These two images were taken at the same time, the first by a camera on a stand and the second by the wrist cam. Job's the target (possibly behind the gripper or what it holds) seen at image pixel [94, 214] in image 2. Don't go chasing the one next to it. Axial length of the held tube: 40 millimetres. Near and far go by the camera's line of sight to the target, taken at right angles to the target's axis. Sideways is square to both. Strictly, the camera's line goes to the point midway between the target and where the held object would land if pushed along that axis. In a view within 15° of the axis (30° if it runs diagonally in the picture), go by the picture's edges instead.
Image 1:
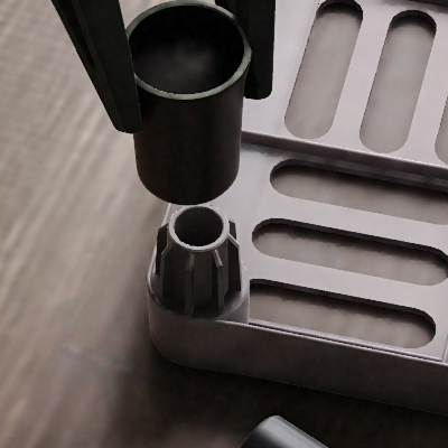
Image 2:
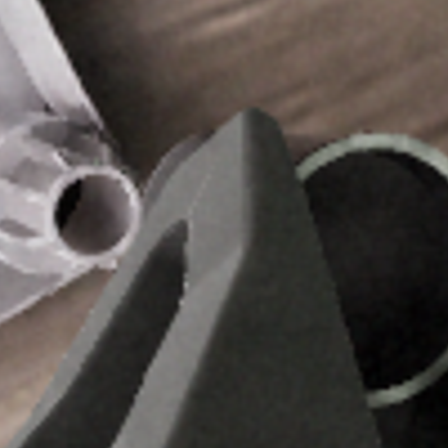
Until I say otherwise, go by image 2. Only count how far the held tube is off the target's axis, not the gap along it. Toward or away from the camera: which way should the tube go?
Toward the camera
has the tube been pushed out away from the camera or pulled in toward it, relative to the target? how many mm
pushed out away from the camera, 5 mm
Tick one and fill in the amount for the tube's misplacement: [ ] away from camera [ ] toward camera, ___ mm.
Away from camera, 5 mm
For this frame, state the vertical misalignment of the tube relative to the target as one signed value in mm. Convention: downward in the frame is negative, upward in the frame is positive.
+6 mm
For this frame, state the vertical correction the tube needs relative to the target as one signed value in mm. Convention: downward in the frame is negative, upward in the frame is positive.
-6 mm
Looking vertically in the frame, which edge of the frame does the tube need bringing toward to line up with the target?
The bottom edge
